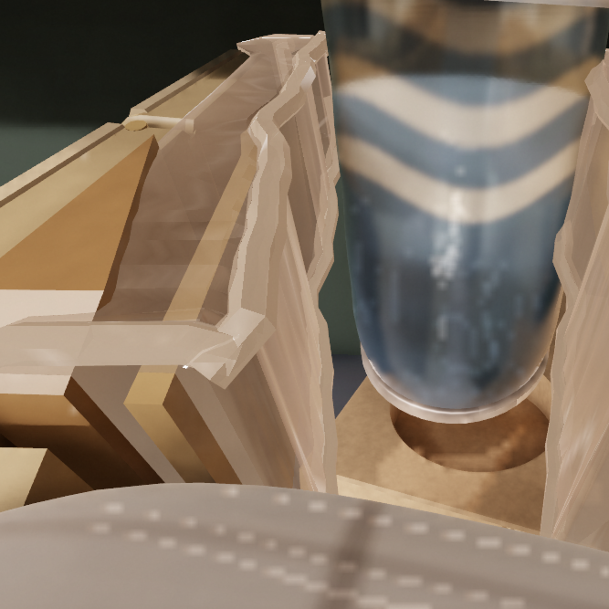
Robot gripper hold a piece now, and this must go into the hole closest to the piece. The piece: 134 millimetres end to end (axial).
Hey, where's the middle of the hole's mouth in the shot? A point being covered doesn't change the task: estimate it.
(476, 401)
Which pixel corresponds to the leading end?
(455, 338)
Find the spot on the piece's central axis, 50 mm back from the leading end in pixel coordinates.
(460, 186)
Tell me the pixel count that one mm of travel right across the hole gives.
3.1
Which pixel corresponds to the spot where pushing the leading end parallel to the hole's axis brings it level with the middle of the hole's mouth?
(451, 439)
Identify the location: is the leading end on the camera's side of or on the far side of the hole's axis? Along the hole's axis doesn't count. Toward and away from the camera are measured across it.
Camera's side
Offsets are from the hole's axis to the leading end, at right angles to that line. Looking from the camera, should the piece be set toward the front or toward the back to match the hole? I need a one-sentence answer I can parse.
It should be set toward the back.
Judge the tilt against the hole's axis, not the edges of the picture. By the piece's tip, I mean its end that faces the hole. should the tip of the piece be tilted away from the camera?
no
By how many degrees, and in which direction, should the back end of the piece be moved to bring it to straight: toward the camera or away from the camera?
14°, away from the camera
